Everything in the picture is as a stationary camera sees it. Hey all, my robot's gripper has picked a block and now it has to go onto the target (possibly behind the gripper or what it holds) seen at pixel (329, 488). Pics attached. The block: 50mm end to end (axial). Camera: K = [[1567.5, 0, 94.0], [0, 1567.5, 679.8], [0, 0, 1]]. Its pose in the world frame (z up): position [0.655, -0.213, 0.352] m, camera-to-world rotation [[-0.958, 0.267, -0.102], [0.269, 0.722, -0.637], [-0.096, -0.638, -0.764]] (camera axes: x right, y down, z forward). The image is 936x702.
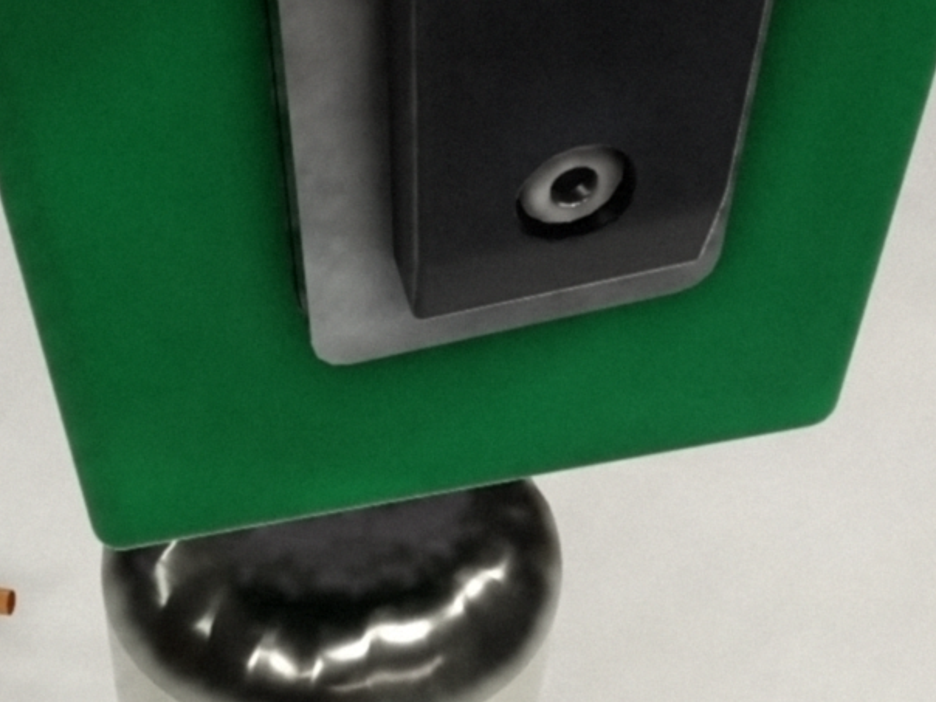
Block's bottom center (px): [391, 262]
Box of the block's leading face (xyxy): [53, 13, 839, 565]
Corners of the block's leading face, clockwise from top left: [53, 133], [631, 13], [839, 433], [99, 565]
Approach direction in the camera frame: [0.10, 0.64, 0.76]
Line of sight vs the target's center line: 47 degrees
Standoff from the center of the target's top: 25 mm
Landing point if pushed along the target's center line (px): [378, 500]
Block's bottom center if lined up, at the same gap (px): [335, 252]
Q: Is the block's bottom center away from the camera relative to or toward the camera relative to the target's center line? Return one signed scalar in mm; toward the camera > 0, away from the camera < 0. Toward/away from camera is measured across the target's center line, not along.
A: 1
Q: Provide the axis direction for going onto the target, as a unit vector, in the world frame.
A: [0.00, 0.00, -1.00]
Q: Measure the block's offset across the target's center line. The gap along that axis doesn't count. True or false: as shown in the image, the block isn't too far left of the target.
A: True
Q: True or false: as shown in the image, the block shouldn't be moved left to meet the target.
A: False
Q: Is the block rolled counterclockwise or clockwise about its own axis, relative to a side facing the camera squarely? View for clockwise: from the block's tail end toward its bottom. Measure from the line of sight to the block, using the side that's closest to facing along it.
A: Counterclockwise
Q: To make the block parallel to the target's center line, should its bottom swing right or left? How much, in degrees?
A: Left, 4 degrees
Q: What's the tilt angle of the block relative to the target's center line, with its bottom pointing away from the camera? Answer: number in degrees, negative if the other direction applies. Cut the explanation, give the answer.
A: 6
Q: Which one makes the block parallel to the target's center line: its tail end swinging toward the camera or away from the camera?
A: Away
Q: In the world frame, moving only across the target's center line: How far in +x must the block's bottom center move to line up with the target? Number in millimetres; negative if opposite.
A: 3
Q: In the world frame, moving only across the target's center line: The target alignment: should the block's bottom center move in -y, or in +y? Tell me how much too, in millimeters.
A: -y, 3 mm
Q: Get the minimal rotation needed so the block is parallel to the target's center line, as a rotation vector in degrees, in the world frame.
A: [4, -6, 0]
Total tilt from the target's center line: 7 degrees
